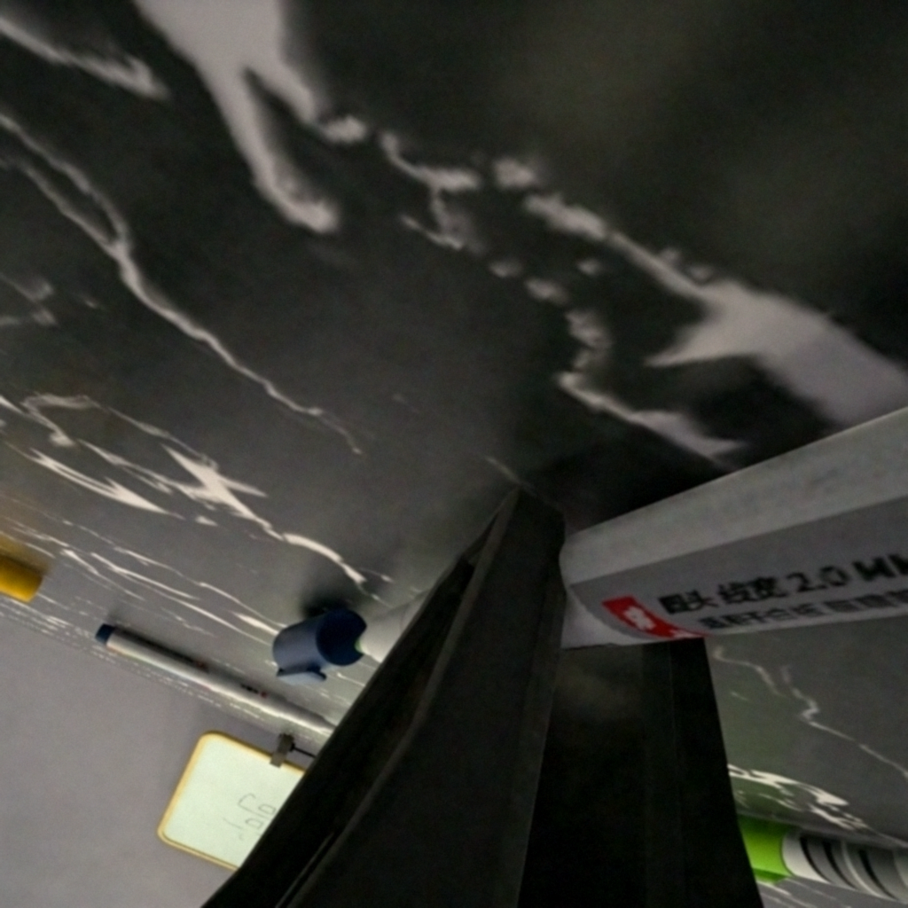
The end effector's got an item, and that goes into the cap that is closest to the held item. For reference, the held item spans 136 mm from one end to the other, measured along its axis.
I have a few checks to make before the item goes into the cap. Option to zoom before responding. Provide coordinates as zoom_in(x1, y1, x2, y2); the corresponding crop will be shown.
zoom_in(300, 580, 460, 740)
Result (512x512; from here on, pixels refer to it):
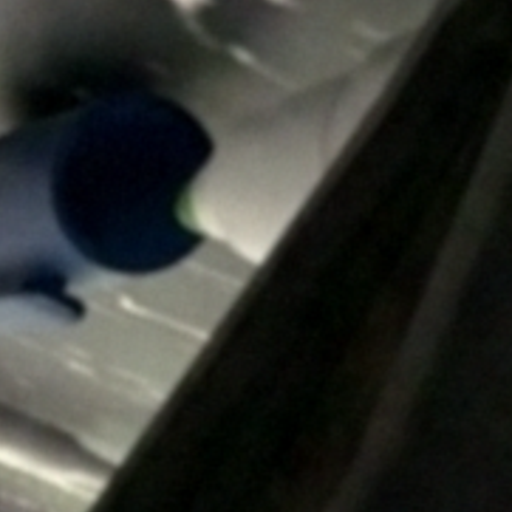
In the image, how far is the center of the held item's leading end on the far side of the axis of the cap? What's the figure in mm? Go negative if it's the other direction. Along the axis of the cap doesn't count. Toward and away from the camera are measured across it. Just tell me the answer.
-1.7
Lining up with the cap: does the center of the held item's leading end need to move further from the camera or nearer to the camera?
Further
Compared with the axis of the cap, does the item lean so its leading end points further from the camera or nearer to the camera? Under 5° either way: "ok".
ok
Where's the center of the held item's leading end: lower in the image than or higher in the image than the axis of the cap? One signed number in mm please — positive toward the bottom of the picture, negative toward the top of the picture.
2.0
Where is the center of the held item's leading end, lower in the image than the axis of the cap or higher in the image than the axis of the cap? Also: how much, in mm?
2.0 mm lower
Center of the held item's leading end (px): (187, 208)
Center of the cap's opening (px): (138, 183)
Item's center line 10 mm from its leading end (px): (243, 195)
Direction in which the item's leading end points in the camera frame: [-0.39, 0.29, 0.87]
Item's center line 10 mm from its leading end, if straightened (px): (245, 196)
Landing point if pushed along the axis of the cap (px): (117, 223)
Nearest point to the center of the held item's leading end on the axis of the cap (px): (210, 164)
